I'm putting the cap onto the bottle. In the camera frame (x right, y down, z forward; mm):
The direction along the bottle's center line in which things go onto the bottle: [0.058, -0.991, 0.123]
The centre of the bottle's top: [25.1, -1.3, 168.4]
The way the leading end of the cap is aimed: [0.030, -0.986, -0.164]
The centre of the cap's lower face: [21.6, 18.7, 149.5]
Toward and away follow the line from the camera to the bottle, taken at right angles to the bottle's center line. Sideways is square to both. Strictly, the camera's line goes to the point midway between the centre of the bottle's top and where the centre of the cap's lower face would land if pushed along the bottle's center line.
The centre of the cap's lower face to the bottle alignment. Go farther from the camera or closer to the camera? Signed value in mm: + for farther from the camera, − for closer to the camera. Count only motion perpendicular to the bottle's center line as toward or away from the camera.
16.5
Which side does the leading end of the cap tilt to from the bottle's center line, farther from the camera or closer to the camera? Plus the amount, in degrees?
17 deg closer
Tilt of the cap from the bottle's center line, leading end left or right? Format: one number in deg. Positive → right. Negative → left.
1
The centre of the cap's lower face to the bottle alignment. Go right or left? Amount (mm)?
0.1 mm left
